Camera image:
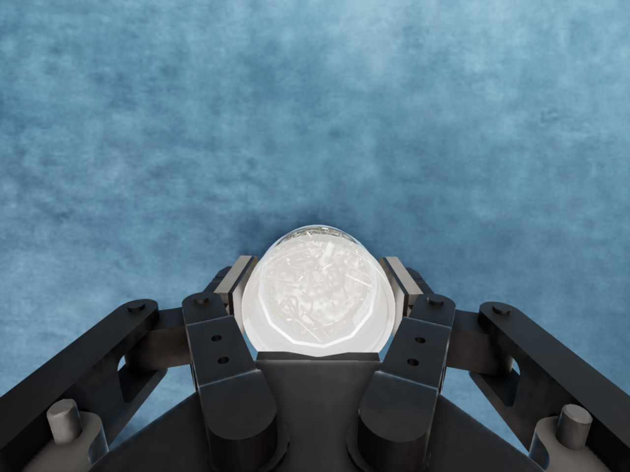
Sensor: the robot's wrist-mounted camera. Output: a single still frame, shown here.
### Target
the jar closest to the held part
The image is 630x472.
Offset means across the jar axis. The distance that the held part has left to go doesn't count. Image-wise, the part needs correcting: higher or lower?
Higher
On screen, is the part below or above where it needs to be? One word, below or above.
below
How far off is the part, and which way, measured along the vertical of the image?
3 mm toward the bottom
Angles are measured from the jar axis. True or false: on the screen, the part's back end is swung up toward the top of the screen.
False
